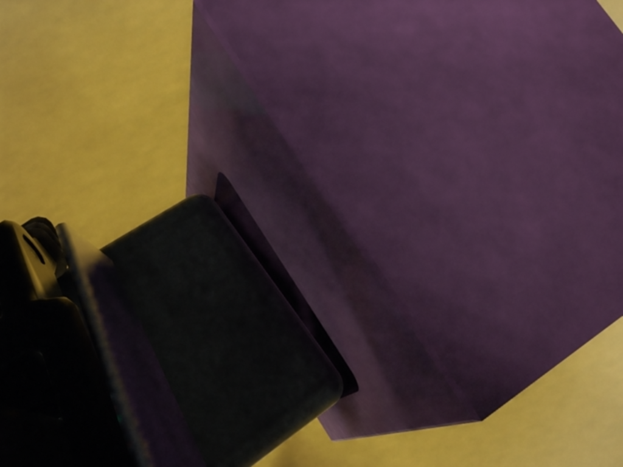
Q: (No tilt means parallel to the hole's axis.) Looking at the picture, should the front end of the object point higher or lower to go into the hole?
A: lower
